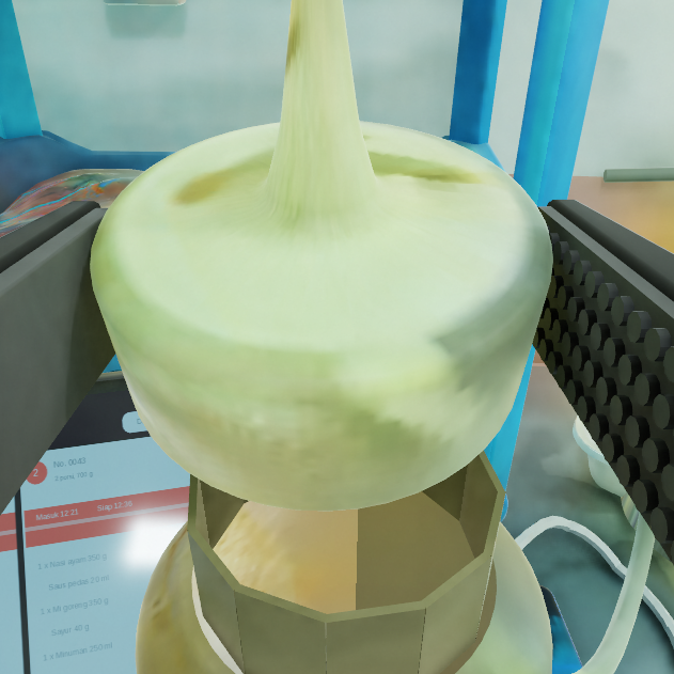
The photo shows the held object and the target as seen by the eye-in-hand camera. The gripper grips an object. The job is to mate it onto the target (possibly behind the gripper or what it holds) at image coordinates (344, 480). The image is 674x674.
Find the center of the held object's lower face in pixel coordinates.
[325, 345]
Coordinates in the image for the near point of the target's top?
[347, 623]
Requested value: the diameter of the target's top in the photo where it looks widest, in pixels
317 px
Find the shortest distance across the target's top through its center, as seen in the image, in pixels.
233 px
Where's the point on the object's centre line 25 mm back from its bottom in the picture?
[322, 221]
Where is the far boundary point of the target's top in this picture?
[343, 387]
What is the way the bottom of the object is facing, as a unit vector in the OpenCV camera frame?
[0.00, 0.71, 0.70]
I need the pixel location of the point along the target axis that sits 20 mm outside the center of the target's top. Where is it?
[345, 393]
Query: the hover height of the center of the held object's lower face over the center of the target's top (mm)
25.9 mm
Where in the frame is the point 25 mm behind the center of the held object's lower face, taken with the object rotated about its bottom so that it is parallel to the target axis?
[323, 203]
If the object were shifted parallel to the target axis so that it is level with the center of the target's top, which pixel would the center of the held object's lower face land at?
[326, 459]
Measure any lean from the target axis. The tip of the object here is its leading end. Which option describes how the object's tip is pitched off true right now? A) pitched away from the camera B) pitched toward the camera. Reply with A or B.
A
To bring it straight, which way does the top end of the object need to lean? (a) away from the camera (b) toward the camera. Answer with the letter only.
a
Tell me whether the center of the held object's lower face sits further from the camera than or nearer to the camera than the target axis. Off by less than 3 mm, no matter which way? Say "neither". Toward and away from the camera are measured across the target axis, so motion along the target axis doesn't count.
further
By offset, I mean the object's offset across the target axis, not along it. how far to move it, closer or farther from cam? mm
closer, 5.6 mm
